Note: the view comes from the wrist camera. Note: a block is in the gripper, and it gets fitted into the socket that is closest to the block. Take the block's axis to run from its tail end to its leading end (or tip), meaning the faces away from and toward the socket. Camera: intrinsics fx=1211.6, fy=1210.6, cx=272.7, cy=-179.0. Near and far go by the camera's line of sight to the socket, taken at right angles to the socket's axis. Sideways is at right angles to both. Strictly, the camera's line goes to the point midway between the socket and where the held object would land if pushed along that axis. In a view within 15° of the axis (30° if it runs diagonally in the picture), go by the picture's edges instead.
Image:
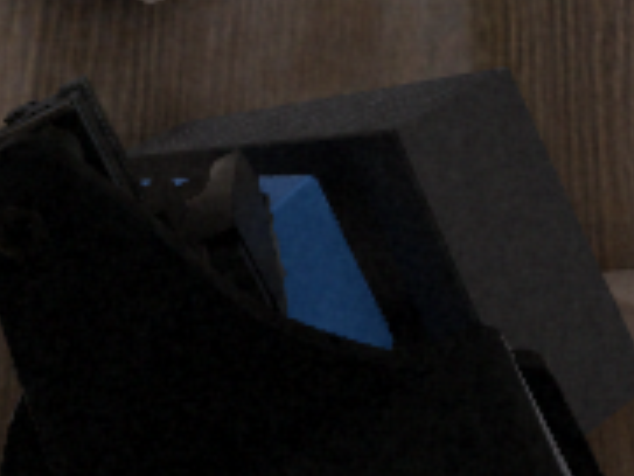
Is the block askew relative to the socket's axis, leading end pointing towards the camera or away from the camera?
away
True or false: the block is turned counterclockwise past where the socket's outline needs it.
False
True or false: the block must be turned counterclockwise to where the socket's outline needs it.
True
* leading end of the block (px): (237, 252)
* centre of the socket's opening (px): (316, 271)
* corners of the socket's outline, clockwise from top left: (215, 184), (361, 181), (451, 387), (281, 341)
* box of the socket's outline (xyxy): [215, 181, 451, 387]
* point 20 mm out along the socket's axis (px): (217, 330)
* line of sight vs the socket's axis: 70°
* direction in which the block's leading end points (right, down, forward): [0.67, -0.36, 0.65]
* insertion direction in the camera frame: [0.83, -0.31, 0.46]
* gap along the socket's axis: 12 mm
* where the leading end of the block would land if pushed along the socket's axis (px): (295, 219)
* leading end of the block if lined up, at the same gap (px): (258, 305)
